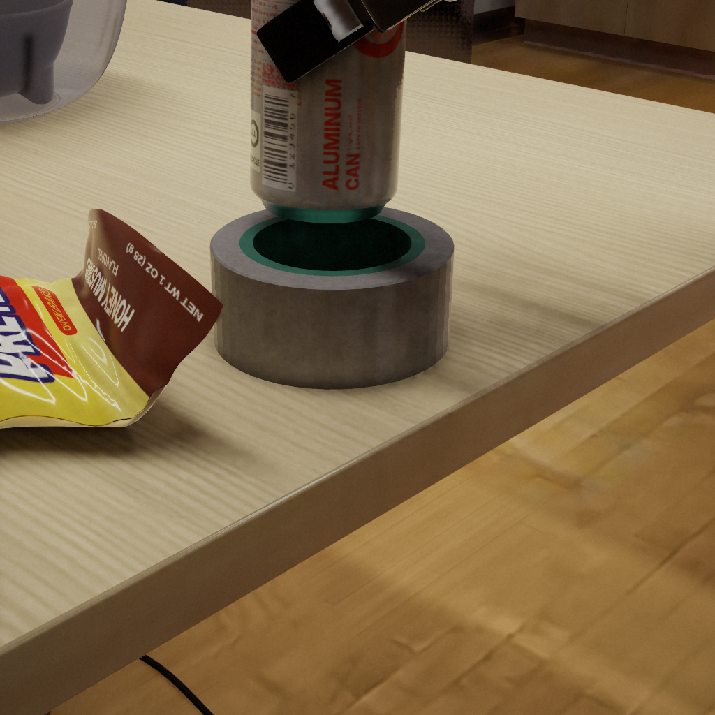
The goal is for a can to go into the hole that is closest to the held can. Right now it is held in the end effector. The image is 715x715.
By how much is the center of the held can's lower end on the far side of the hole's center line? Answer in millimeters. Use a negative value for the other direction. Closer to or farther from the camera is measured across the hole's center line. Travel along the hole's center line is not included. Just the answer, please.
16.9
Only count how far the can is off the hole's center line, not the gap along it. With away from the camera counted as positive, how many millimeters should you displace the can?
-16.9 mm
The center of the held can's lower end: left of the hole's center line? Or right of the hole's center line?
left
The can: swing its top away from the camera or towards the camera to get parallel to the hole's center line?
towards
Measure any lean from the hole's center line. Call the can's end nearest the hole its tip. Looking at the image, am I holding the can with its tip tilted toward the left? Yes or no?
Yes
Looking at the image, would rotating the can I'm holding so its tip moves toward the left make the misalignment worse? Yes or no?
Yes
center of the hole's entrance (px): (332, 241)
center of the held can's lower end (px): (323, 207)
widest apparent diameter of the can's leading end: 120 px
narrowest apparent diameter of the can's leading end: 32 px
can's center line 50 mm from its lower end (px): (327, 79)
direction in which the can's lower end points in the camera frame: [-0.04, 0.93, 0.38]
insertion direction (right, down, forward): [-0.01, 0.90, 0.43]
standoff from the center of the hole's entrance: 7.8 mm
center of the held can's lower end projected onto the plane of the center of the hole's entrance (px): (323, 226)
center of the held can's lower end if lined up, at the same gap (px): (332, 222)
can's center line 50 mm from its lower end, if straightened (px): (322, 80)
